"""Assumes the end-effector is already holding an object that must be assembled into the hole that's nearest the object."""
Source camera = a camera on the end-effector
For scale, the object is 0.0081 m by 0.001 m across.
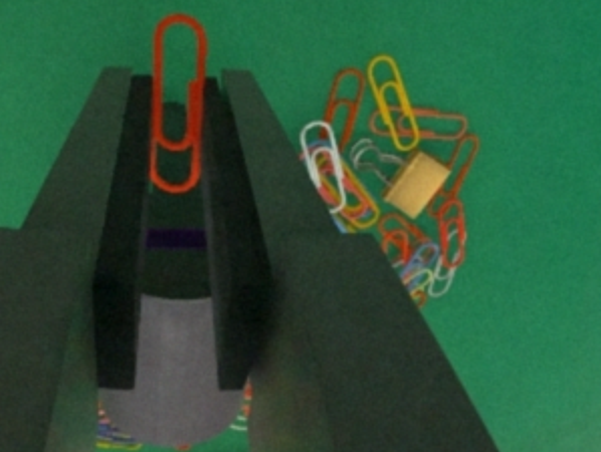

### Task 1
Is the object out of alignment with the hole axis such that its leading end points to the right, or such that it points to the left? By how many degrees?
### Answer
0°
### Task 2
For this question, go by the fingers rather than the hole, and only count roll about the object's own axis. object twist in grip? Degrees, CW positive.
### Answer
+14°
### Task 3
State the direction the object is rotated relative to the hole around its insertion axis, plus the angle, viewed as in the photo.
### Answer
clockwise, 16°
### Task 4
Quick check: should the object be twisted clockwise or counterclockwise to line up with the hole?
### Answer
counterclockwise
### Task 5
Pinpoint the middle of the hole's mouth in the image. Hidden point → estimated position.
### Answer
[180, 238]
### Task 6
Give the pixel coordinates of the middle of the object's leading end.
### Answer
[172, 192]
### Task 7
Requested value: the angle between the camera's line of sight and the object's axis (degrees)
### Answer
58°
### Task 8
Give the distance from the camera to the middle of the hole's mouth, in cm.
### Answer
9.2 cm
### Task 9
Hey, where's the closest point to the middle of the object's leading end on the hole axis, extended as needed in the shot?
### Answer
[182, 193]
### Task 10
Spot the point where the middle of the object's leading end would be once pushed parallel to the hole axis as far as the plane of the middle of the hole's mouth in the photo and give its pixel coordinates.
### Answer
[170, 237]
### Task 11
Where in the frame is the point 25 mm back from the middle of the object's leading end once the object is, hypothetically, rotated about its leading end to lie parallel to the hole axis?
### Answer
[177, 32]
